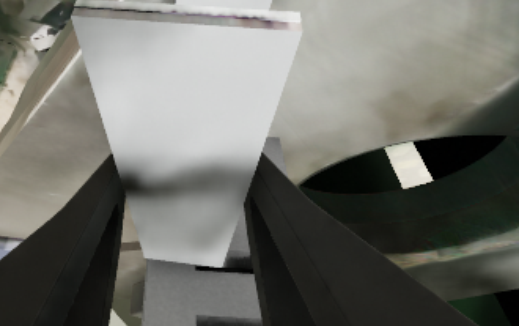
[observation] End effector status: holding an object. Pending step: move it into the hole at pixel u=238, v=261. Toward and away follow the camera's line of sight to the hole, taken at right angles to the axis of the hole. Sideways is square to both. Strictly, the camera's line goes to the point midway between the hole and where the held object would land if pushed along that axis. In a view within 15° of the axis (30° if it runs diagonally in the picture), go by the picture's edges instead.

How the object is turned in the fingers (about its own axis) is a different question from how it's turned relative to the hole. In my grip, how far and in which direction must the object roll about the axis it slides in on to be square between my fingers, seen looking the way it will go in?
6.3° counterclockwise
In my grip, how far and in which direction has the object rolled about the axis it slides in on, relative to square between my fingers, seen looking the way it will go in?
6.3° clockwise
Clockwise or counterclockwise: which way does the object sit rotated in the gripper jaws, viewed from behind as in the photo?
Clockwise
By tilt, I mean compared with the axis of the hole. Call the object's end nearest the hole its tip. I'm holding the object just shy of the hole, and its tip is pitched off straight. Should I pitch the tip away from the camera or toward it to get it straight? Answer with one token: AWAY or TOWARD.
TOWARD
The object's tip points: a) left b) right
b
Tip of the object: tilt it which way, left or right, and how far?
2.8° to the left
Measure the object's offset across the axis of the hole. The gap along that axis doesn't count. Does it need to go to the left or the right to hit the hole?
right
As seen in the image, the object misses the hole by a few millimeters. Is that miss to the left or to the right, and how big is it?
To the left, 23.0 mm
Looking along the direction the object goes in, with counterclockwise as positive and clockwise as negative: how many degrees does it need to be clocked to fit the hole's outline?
4.5°
